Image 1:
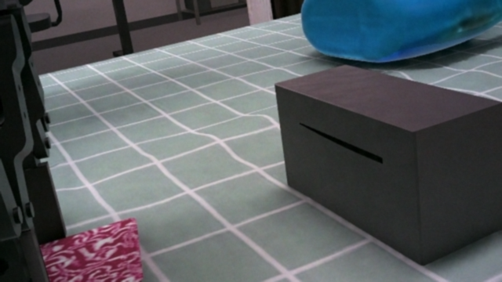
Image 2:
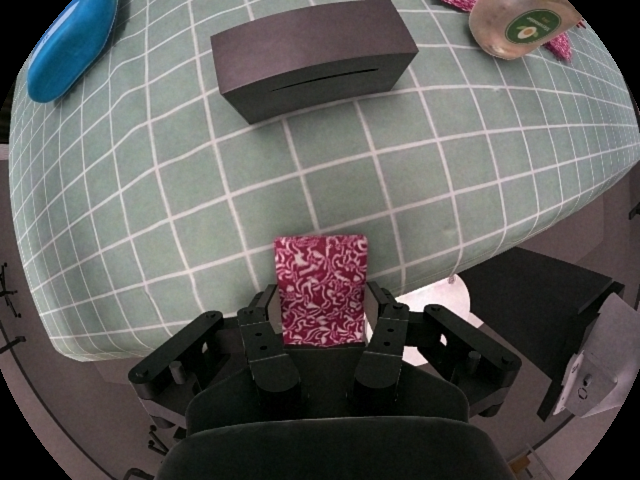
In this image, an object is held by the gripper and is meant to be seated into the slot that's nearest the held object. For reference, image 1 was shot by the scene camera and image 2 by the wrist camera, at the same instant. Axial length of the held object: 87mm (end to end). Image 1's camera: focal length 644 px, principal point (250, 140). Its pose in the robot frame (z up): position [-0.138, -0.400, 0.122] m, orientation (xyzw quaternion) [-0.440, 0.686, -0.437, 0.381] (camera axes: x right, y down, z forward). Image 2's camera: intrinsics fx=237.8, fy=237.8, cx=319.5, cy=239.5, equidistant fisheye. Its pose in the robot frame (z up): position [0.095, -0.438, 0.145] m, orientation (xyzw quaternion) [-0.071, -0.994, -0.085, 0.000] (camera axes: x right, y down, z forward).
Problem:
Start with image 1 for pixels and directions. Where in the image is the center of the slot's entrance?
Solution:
(337, 141)

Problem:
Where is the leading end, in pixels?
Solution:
(139, 245)

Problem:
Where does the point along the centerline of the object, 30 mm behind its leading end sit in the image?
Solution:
(64, 268)

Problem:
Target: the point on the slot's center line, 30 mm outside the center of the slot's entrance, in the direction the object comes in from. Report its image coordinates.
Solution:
(271, 162)

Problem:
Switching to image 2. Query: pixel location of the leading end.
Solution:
(320, 235)

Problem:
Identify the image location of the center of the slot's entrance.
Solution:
(324, 78)

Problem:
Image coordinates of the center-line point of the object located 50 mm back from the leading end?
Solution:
(322, 309)

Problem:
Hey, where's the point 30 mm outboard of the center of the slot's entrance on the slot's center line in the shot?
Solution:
(342, 130)

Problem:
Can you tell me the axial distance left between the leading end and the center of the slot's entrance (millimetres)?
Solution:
80 mm

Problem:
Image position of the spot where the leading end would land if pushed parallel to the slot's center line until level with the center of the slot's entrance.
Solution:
(284, 109)

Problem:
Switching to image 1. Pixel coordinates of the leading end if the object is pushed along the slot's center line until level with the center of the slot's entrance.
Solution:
(312, 186)

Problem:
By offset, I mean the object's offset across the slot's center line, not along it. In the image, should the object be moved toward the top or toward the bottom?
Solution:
Top

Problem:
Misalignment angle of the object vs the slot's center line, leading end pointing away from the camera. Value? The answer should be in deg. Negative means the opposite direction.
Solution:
-15

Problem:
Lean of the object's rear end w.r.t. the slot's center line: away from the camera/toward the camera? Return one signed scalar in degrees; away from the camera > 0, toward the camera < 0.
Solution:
15

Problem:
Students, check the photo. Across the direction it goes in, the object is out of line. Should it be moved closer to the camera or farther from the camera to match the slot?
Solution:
Closer

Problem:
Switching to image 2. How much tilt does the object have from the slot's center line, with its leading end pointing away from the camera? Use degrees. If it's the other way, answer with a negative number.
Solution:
-4
